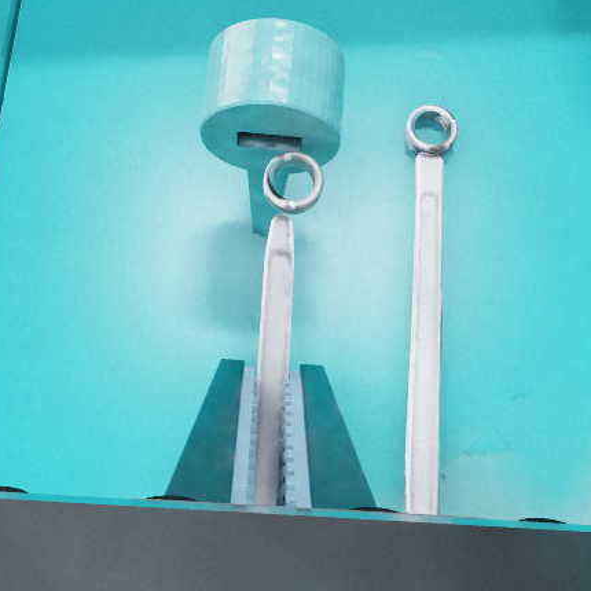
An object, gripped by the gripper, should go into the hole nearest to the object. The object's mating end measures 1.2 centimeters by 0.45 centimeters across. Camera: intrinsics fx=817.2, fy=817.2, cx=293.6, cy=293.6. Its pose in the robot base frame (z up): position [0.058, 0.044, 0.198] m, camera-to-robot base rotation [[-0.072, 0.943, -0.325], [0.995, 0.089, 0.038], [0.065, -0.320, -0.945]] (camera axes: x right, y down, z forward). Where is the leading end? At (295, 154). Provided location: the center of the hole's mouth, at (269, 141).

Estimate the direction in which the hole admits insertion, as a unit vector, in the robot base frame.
[-1.00, 0.00, 0.00]
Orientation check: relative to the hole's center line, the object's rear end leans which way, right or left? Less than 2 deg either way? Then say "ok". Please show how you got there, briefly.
Leading end at (295, 154)
50 mm back along its center line: (279, 401)
If it were straight, that would be at (275, 396)
The difference has a component of 5.2 px right
At about 5.34 px/mm, that's 5.2 / 5.34 = 1.0 mm
Its rear end leans asin(1.0 / 50) = 1° that way, so its leading end points left
Answer: ok
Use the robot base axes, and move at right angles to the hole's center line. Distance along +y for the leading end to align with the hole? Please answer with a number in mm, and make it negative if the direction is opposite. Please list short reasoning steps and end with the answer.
Move right ≈ -5.3 mm, along [0.00, 1.00, 0.01]
Move farther from the camera ≈ 0.2 mm, along [0.00, 0.01, -1.00]
y: -5.3 × 1.0 + 0.2 × 0.01 = -5.3 mm
Answer: -5.3
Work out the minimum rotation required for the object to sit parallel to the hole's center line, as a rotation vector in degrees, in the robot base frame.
[0, -8, -1]
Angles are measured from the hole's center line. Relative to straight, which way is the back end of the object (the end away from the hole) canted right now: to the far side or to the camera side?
Far side
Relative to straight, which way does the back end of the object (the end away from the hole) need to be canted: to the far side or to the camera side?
Camera side
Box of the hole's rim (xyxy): [236, 131, 304, 152]
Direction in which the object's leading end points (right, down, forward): [0.06, -0.98, 0.19]
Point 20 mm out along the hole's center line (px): (261, 231)
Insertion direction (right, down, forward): [0.07, -0.94, 0.32]
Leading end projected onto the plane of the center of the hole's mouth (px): (295, 143)
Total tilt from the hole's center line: 8 deg
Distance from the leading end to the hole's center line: 5.3 mm
